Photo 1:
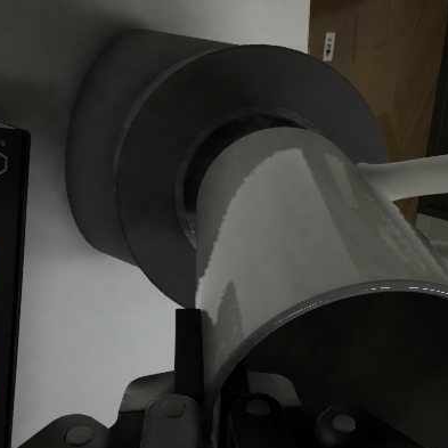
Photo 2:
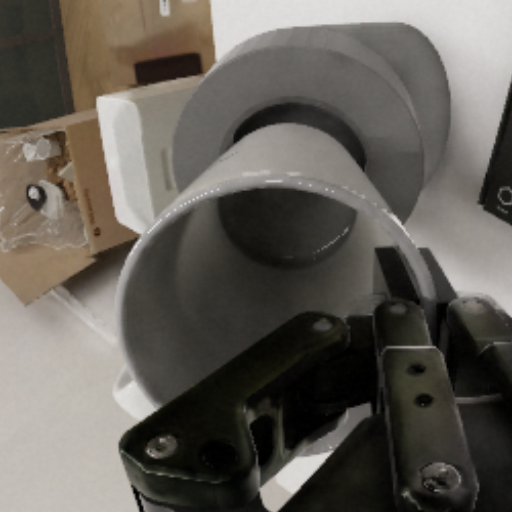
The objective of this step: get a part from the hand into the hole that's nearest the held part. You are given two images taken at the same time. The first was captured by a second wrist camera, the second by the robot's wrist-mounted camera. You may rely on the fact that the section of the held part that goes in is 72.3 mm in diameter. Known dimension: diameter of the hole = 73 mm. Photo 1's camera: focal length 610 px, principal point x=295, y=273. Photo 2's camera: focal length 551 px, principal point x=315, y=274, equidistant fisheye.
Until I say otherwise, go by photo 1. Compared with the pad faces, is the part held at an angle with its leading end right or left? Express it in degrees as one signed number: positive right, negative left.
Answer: -1
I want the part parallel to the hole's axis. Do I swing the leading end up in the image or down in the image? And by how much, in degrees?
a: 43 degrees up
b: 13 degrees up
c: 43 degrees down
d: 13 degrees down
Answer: d
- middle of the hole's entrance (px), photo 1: x=261, y=194
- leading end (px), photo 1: x=279, y=206
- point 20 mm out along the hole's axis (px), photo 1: x=273, y=203
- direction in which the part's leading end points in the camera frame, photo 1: [-0.19, -0.52, 0.83]
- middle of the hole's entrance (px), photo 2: x=295, y=170
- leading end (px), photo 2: x=288, y=197
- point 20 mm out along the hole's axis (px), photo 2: x=291, y=188
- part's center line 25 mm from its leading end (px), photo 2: x=286, y=213
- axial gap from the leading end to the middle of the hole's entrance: 28.0 mm
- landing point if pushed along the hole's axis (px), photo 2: x=294, y=170
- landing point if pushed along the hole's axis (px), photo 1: x=263, y=194
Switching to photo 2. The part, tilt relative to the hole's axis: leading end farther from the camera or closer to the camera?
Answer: farther
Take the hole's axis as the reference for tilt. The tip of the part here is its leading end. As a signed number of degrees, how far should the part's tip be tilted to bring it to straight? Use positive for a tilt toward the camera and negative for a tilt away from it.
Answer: +14°
